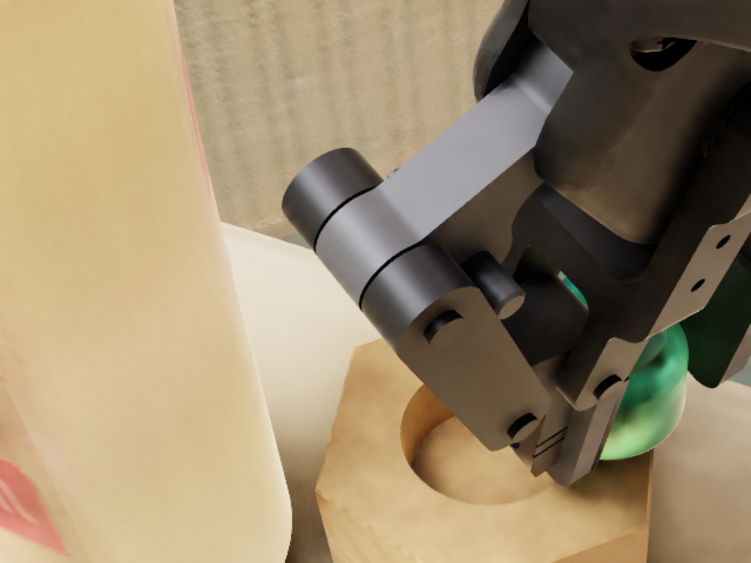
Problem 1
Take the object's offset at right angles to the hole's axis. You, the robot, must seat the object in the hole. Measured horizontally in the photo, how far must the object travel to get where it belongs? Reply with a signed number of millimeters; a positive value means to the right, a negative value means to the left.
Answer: -22.6 mm
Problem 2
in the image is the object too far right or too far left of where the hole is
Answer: too far right
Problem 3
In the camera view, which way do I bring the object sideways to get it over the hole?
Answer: To the left
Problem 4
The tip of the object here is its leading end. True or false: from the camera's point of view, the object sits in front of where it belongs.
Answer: False
